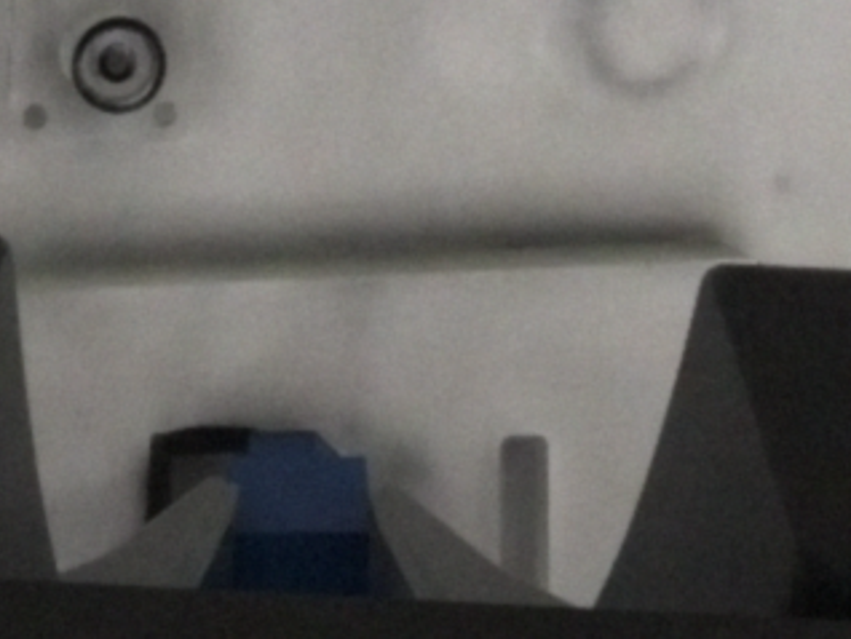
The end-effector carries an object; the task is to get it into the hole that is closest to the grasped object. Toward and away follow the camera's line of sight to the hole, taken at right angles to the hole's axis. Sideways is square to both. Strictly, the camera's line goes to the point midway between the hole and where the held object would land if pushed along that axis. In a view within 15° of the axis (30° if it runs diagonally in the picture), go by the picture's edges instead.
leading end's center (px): (300, 530)
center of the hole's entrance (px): (223, 560)
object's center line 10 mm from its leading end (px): (299, 581)
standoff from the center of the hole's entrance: 2.5 mm
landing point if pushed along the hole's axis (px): (294, 520)

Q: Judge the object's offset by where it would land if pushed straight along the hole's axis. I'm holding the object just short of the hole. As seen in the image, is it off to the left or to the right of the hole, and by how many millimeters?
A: To the right, 7.2 mm

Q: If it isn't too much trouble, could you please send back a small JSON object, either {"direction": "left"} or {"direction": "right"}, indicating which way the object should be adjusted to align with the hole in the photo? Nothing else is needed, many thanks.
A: {"direction": "left"}

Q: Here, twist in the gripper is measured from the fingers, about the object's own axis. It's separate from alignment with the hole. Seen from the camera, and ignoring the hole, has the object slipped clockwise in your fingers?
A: No

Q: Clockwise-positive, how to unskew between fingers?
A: +3°
